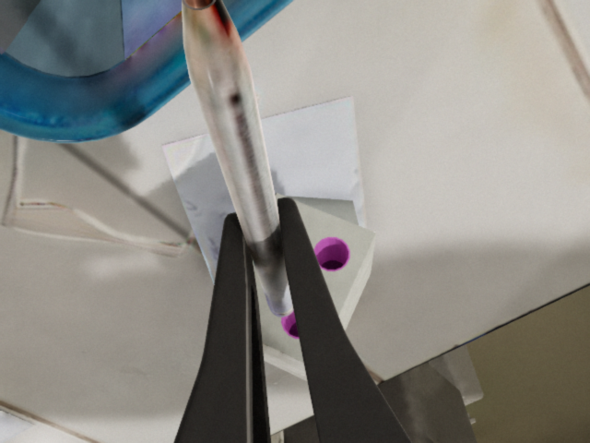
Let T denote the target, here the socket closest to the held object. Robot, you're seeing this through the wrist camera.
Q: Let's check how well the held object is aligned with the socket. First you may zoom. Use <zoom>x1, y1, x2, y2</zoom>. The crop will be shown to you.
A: <zoom>240, 260, 370, 390</zoom>
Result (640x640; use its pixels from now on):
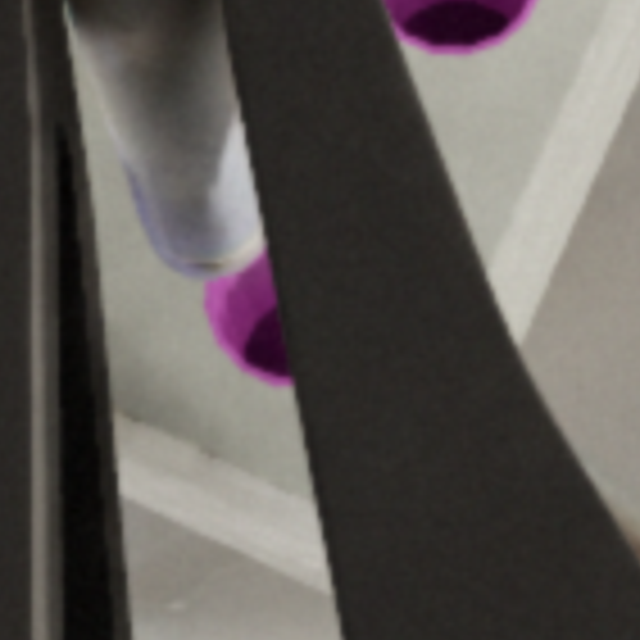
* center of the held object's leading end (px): (208, 216)
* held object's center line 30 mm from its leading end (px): (163, 49)
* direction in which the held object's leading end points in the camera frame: [0.06, 0.41, 0.91]
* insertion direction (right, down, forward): [0.07, 0.39, 0.92]
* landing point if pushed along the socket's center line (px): (256, 353)
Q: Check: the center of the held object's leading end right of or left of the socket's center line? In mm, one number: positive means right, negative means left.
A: -3.1
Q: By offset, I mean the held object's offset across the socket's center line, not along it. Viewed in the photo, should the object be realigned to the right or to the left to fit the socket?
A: Right
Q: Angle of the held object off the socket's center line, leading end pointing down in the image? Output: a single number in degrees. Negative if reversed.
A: 1
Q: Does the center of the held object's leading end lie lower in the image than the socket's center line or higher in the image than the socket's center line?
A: lower
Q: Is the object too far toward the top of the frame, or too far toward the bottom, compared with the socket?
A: Too far toward the bottom
